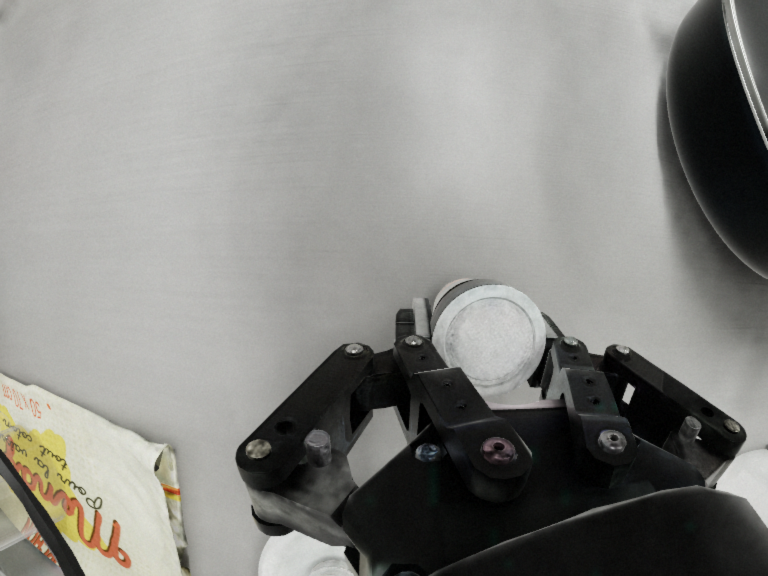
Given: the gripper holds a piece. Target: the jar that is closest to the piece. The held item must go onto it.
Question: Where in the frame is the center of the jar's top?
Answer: (479, 328)
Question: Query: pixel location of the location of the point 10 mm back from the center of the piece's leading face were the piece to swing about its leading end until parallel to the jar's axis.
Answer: (486, 337)
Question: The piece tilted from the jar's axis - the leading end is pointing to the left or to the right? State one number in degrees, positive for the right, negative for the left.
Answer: -7
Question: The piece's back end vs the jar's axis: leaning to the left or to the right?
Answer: Right
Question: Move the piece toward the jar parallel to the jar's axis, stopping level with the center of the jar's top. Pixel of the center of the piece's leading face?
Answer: (478, 327)
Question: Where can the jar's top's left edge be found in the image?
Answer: (430, 327)
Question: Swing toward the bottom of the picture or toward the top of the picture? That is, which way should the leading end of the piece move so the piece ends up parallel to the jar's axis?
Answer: Down
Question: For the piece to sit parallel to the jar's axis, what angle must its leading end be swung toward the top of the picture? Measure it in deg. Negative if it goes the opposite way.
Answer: -8
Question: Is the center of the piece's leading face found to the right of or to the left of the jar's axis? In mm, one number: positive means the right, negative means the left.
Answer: -0.5
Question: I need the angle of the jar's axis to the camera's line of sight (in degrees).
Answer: 9
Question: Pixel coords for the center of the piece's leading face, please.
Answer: (482, 333)
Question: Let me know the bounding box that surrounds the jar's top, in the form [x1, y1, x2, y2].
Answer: [430, 278, 526, 375]
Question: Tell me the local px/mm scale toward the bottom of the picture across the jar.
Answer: 2.4
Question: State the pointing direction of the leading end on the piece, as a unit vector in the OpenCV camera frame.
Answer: [0.02, -0.17, 0.98]
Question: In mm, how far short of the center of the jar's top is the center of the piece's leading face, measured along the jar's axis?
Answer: Can't tell exactly when looking along the axis: roughly 7 to 24 mm. A side view would help.
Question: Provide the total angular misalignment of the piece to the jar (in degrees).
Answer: 11
